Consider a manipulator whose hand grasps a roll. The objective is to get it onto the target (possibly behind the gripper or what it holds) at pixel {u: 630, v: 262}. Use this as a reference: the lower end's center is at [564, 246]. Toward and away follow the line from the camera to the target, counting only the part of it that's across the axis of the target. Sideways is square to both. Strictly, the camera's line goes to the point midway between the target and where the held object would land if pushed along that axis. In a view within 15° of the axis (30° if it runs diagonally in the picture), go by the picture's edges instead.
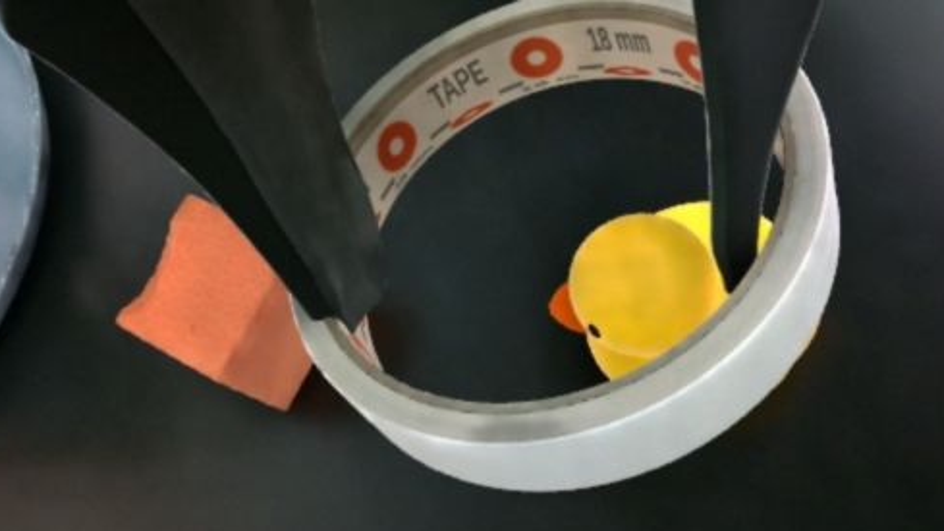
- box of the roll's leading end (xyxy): [336, 55, 839, 491]
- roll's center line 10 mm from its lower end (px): [546, 213]
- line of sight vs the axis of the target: 22.8 degrees
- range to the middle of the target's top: 18.1 cm
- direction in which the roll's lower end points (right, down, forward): [0.36, 0.53, 0.77]
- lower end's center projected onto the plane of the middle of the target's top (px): [582, 274]
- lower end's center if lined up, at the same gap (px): [615, 232]
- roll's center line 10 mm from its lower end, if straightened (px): [549, 224]

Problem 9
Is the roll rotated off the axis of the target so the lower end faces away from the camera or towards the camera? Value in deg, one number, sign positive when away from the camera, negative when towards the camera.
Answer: -13.0

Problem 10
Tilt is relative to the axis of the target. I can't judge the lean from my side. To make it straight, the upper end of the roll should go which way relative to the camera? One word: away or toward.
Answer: toward

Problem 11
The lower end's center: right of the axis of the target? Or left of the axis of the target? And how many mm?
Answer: 8.7 mm left

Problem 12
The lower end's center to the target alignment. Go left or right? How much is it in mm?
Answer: 8.7 mm right
